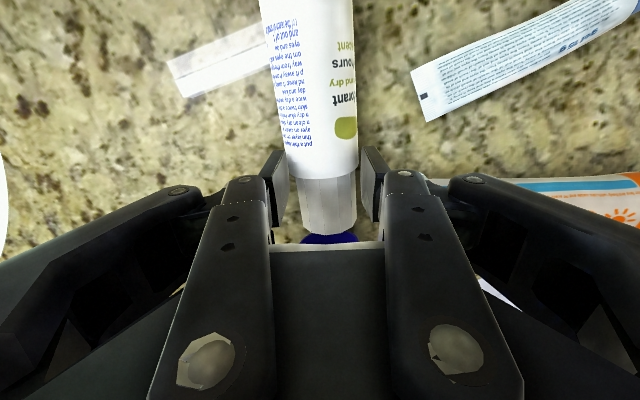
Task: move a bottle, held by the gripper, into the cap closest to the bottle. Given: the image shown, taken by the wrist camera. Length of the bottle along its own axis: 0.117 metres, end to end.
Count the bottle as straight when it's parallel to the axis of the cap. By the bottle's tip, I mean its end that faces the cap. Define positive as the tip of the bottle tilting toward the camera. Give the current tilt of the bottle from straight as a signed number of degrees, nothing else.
-8.9

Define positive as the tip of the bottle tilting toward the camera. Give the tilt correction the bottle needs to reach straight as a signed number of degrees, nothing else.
8.9

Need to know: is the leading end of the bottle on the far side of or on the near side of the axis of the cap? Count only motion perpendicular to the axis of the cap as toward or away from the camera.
far side

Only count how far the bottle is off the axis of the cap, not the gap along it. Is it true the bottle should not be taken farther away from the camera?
Yes

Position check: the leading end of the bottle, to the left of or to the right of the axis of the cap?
right

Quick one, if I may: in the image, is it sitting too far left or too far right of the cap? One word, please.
right
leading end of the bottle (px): (329, 218)
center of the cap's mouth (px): (327, 243)
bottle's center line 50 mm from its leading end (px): (320, 134)
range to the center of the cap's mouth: 14.4 cm
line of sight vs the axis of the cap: 60.4°
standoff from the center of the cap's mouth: 14.1 mm
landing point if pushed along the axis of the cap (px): (331, 239)
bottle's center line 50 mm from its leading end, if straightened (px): (319, 132)
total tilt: 8.9°
